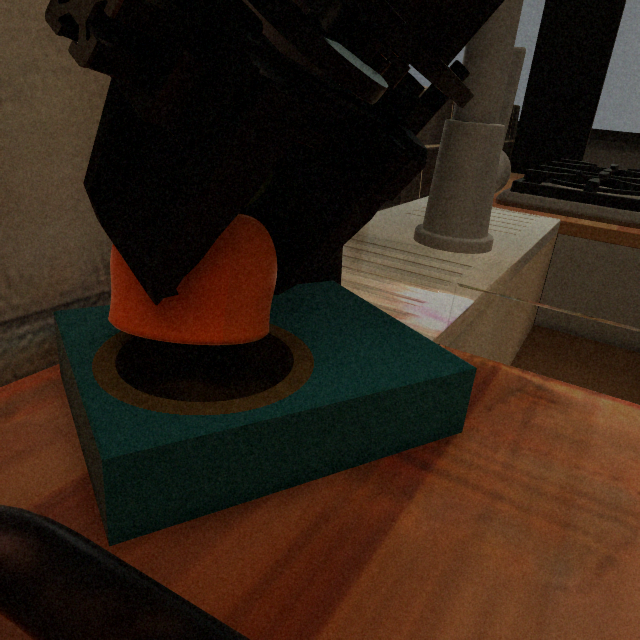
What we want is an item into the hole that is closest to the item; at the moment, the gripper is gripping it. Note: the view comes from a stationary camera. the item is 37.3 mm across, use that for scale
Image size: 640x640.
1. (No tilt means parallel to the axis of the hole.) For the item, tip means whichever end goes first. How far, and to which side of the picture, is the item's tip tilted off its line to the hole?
5.0° to the left

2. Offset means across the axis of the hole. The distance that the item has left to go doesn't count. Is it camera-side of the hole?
No.

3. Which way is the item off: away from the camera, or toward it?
away

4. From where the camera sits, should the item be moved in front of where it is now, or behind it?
in front

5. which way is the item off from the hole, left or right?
left

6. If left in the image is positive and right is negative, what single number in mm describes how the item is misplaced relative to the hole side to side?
+3.7 mm

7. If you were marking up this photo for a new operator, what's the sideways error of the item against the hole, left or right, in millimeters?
Left, 3.7 mm

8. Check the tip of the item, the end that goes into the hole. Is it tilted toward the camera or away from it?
Toward the camera

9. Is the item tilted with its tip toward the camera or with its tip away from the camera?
It's tilted 11.9° with its tip toward the camera.

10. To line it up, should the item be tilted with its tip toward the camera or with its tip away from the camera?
Tilt it 11.9° with its tip away from the camera.
